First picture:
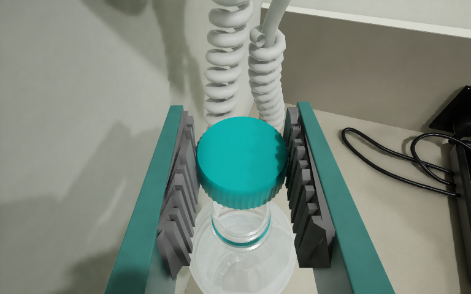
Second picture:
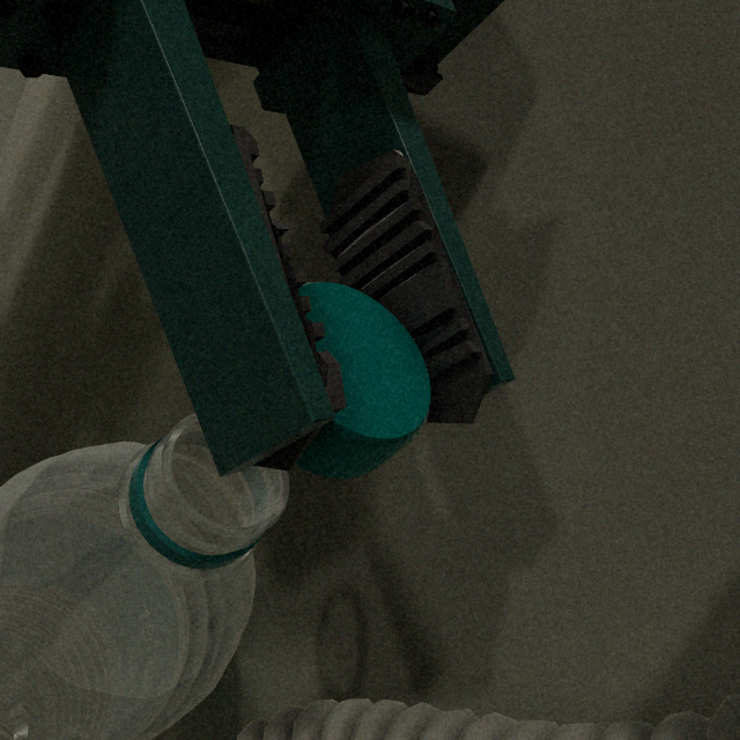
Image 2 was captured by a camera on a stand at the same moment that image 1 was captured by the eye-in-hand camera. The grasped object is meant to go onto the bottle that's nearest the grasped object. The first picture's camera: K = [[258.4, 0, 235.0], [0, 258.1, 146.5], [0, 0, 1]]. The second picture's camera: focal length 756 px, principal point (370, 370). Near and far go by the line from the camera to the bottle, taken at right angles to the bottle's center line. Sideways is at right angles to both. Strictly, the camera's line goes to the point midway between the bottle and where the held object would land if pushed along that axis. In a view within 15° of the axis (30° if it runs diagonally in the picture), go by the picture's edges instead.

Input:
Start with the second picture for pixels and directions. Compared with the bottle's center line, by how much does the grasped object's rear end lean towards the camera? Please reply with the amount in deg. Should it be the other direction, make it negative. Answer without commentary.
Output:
1
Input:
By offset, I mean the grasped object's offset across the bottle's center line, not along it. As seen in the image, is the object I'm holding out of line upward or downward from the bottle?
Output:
downward
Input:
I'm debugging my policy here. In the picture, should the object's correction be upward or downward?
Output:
Upward
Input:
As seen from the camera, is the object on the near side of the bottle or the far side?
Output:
near
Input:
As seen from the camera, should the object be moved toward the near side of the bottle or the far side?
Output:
far
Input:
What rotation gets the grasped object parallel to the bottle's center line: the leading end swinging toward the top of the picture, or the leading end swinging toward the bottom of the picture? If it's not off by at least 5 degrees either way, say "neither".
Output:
neither
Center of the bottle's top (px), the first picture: (240, 206)
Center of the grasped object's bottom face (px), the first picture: (241, 168)
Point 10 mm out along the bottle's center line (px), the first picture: (240, 198)
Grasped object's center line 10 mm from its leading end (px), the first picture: (241, 153)
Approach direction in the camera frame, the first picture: [0.02, 0.57, 0.82]
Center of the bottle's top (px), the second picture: (230, 469)
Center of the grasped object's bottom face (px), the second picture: (319, 393)
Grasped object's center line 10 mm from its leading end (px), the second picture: (351, 363)
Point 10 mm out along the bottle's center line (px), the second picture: (254, 446)
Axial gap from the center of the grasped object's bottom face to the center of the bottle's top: 33.3 mm
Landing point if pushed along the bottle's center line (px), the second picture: (231, 477)
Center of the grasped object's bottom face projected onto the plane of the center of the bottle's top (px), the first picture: (241, 203)
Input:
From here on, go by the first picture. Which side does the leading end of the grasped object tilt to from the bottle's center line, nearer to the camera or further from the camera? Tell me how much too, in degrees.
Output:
1 degree nearer
